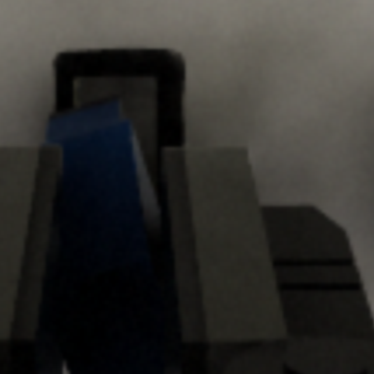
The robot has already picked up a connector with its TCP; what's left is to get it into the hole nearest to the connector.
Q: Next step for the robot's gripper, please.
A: Turn the connector 17 deg clockwise, as seen from its back end. Then slide it straight in.
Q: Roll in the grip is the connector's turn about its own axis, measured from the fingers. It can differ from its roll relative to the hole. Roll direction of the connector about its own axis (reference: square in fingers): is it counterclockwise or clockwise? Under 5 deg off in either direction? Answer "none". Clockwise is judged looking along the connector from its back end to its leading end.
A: Counterclockwise
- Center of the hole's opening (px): (116, 175)
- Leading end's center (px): (113, 195)
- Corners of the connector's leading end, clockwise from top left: (47, 114), (118, 94), (178, 274), (109, 294)
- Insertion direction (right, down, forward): [-0.03, -0.24, 0.97]
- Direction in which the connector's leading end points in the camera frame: [-0.04, -0.27, 0.96]
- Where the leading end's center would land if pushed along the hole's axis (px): (114, 170)
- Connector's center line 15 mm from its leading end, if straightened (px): (112, 264)
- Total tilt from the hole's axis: 2 deg
